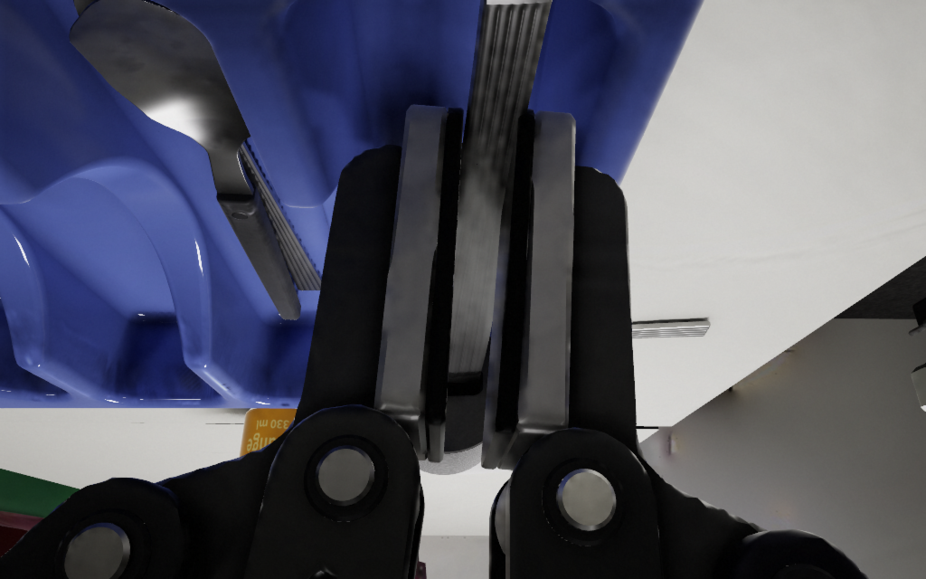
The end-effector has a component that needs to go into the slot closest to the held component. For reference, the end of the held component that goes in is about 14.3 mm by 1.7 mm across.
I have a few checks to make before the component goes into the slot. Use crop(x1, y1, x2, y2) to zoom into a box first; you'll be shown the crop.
crop(390, 270, 550, 430)
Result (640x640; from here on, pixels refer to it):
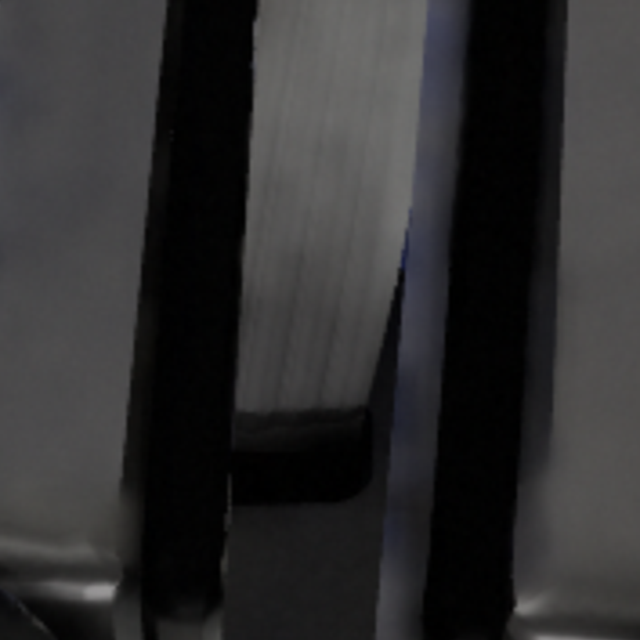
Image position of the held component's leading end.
(253, 424)
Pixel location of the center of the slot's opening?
(224, 455)
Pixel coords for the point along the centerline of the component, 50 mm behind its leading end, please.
(305, 83)
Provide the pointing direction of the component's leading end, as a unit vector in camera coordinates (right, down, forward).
[-0.06, 0.44, 0.90]
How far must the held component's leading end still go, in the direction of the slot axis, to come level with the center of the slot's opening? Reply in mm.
1 mm
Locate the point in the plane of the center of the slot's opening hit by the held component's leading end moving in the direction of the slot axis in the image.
(253, 430)
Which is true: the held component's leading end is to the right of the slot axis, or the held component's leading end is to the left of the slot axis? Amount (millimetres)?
Right, 2 mm
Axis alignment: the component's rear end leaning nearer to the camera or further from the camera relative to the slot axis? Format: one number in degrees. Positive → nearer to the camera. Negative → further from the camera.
-1
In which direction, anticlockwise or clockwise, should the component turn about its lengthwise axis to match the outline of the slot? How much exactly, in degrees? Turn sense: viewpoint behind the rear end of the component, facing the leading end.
Clockwise, 7°
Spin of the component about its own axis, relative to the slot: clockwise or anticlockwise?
Anticlockwise
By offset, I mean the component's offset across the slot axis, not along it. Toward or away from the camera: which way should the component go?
Toward the camera
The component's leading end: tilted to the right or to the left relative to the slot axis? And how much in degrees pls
Left, 1°
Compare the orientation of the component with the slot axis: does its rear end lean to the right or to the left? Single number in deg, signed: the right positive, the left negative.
1
